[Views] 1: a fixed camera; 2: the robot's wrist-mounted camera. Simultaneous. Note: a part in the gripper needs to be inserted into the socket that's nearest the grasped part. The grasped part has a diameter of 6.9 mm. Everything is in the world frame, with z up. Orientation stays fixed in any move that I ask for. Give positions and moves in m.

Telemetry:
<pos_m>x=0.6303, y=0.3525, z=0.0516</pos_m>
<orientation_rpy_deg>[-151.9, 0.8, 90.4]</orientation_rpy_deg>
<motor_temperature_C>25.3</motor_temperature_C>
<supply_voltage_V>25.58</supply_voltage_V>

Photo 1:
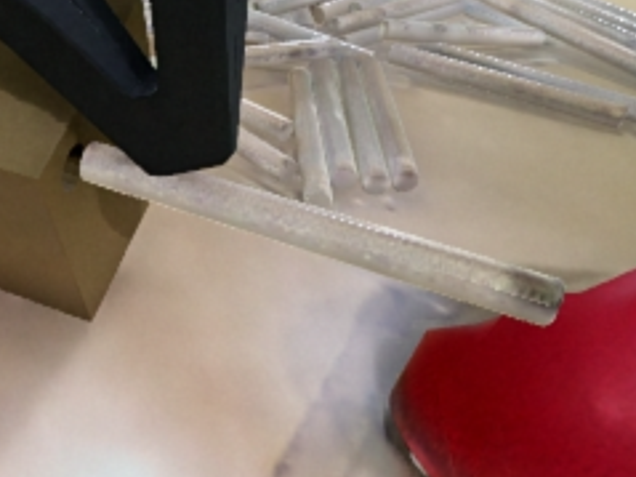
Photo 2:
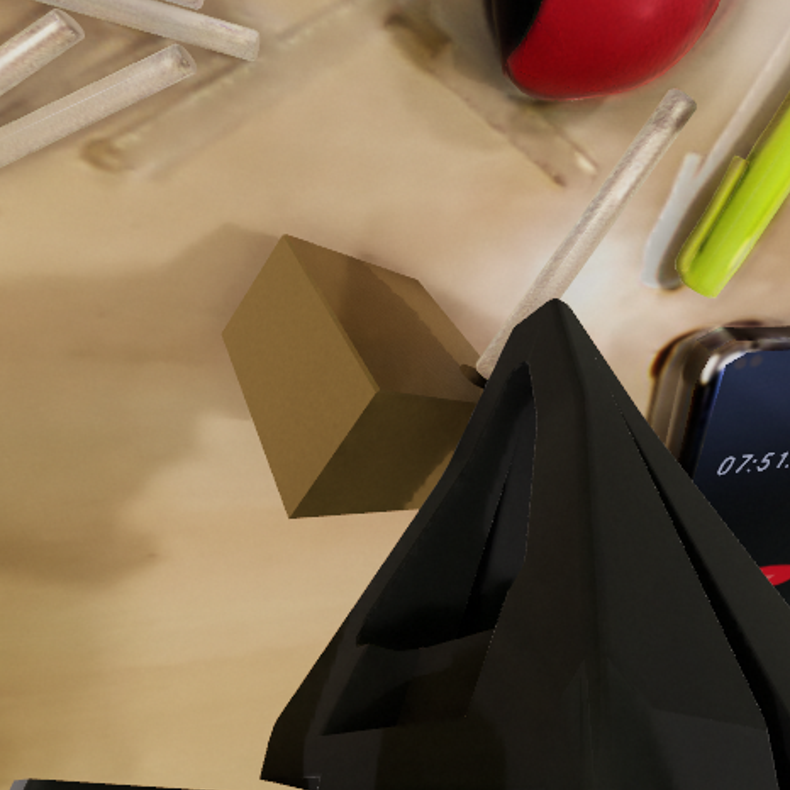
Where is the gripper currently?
x=0.6303, y=0.3525, z=0.0516

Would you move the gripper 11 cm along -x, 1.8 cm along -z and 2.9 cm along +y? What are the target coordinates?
x=0.5203, y=0.3815, z=0.0336

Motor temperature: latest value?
25.3 C
